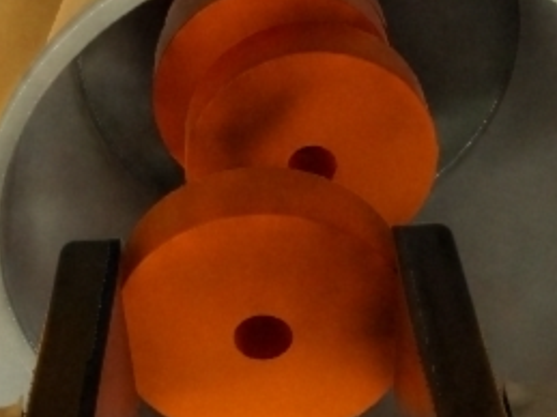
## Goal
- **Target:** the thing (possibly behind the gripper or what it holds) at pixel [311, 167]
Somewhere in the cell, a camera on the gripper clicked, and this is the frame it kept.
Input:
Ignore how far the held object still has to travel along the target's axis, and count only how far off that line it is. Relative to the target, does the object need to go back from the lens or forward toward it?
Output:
Forward toward the lens, 1.1 mm.

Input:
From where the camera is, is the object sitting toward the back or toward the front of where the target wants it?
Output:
back

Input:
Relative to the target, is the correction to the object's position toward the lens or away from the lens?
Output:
Toward the lens

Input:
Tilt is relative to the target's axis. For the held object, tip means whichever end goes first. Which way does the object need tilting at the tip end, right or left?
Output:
Left

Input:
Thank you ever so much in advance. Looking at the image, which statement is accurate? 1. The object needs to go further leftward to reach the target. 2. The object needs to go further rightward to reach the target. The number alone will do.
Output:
2
